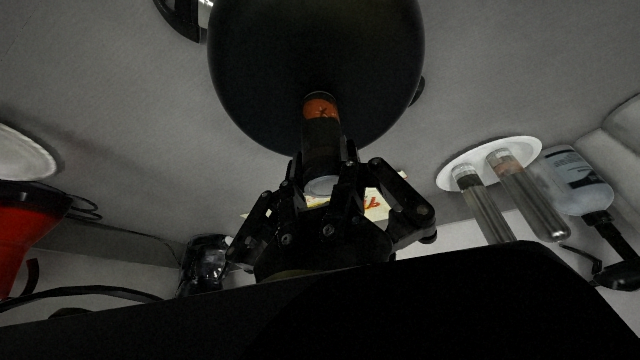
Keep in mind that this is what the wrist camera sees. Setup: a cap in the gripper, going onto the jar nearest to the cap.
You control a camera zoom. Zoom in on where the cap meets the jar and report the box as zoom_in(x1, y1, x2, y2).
zoom_in(260, 120, 360, 220)
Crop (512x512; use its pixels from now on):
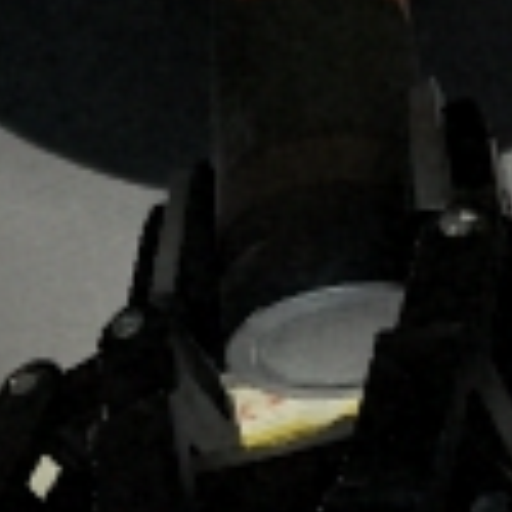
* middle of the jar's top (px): (334, 256)
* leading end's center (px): (336, 283)
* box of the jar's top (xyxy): [217, 179, 448, 320]
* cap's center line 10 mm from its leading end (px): (344, 334)
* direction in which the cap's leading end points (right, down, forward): [-0.12, -0.87, 0.48]
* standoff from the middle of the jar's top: 4 mm
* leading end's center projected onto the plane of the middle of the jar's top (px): (334, 264)
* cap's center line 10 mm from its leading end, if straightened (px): (342, 332)
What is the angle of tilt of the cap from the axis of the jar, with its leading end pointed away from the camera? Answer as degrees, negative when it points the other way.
-5.3
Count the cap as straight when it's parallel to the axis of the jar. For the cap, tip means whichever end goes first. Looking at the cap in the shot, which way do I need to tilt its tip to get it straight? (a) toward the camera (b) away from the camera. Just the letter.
b
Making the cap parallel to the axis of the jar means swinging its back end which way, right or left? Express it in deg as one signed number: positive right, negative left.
-2.3
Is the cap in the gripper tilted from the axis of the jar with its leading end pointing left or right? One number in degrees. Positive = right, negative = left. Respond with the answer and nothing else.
-2.3
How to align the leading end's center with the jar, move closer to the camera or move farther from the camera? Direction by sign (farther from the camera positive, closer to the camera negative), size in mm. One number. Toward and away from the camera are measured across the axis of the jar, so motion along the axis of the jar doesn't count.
-2
